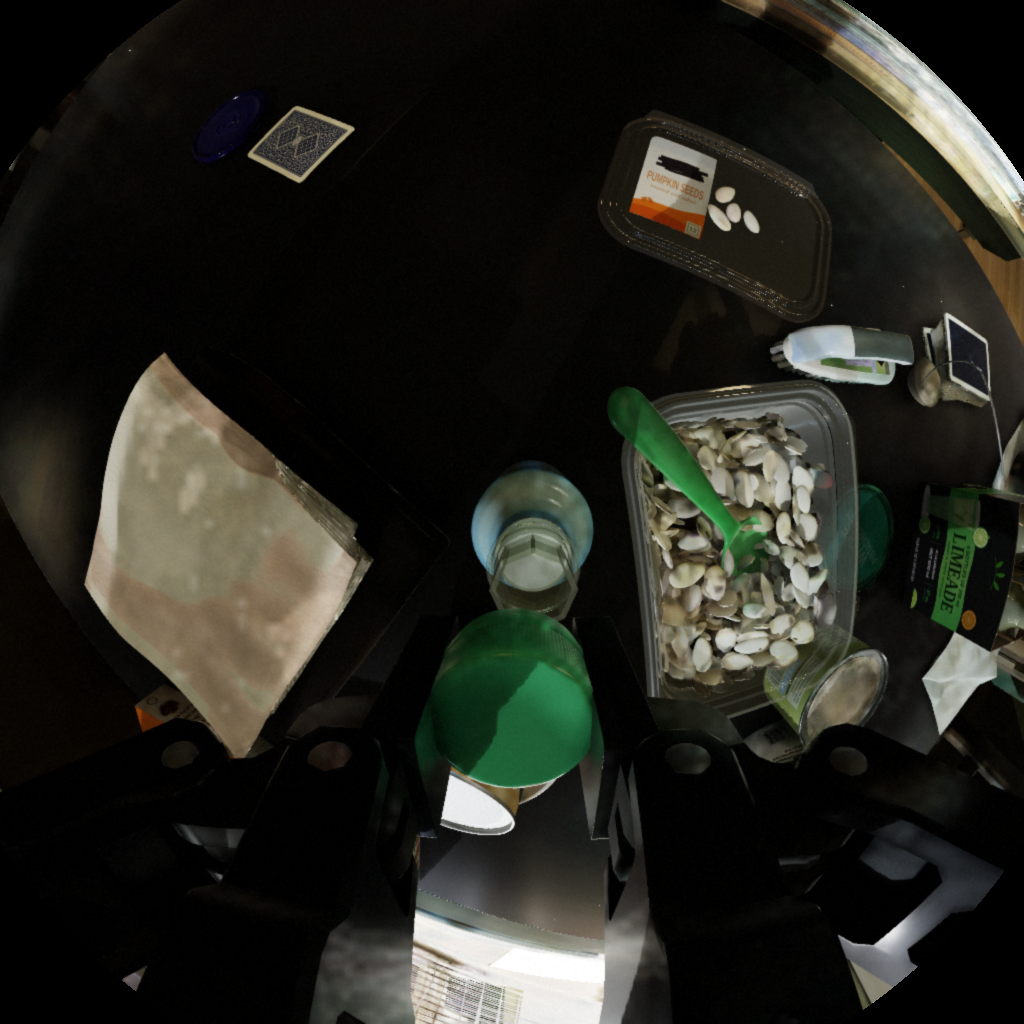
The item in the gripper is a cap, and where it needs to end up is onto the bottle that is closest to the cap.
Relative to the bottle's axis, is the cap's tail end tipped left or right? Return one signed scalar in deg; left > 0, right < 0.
-1

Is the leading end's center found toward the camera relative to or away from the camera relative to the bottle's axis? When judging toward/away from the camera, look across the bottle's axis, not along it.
Away

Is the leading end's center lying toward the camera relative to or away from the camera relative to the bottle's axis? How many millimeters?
Away, 6.4 mm

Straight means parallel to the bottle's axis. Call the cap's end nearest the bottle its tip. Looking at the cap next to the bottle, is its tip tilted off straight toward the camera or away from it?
Its tip is tilted off away from the camera.

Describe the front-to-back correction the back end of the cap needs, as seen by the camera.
Leaning away from the camera

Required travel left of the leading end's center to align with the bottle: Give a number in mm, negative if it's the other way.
-3.3

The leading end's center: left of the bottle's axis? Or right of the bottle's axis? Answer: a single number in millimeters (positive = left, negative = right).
+3.3
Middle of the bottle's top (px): [533, 590]
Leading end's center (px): [514, 672]
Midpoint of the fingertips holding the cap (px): [515, 659]
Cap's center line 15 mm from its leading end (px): [512, 716]
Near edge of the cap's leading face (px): [516, 607]
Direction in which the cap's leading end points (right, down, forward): [0.03, -0.08, 1.00]
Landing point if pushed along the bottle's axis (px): [518, 614]
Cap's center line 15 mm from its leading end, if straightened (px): [511, 722]
